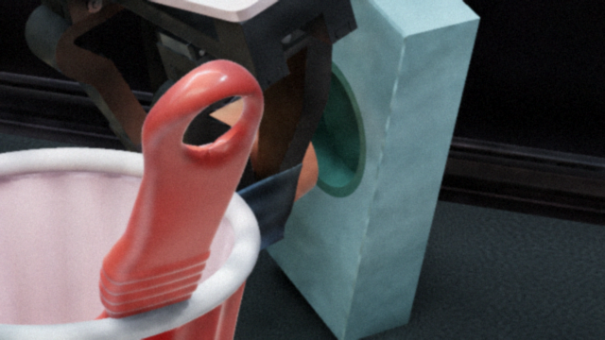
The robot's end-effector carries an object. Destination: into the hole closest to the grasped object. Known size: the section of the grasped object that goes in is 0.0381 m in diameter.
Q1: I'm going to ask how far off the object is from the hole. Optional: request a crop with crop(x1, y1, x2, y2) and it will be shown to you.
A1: crop(160, 0, 440, 280)
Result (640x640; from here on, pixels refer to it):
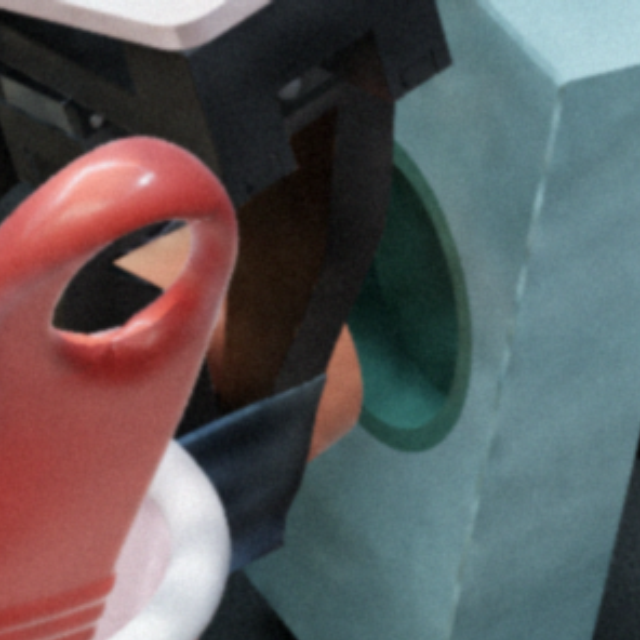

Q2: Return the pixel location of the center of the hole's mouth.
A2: [377, 286]

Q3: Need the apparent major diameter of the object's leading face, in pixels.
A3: 256

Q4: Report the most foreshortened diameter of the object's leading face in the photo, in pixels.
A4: 113

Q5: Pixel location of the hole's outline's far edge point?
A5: [310, 304]

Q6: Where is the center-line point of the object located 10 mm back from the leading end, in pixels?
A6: [228, 354]

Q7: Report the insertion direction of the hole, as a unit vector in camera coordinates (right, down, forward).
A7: [0.85, -0.23, 0.47]

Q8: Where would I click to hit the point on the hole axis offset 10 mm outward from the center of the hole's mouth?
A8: [317, 301]

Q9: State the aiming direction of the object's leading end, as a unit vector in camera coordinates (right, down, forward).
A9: [0.77, -0.45, 0.44]

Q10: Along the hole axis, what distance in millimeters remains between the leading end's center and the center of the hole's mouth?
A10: 12.7 mm

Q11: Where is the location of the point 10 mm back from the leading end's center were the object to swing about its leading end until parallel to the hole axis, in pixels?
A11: [222, 338]

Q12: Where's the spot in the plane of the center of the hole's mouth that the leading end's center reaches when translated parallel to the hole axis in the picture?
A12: [359, 302]

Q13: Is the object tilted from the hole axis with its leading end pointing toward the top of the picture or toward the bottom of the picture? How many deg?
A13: 14° up

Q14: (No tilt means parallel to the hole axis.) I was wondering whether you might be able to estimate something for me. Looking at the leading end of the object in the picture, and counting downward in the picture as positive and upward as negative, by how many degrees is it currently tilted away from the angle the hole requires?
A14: -14°

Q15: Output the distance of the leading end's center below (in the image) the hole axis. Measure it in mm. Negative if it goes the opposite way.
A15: 1.6

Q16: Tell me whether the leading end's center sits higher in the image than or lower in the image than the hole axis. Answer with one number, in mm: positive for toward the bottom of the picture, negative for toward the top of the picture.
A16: 1.6

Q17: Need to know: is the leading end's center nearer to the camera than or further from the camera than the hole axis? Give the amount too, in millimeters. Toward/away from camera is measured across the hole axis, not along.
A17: 6.3 mm further

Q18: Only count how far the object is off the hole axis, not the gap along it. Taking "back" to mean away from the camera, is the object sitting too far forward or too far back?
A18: too far back
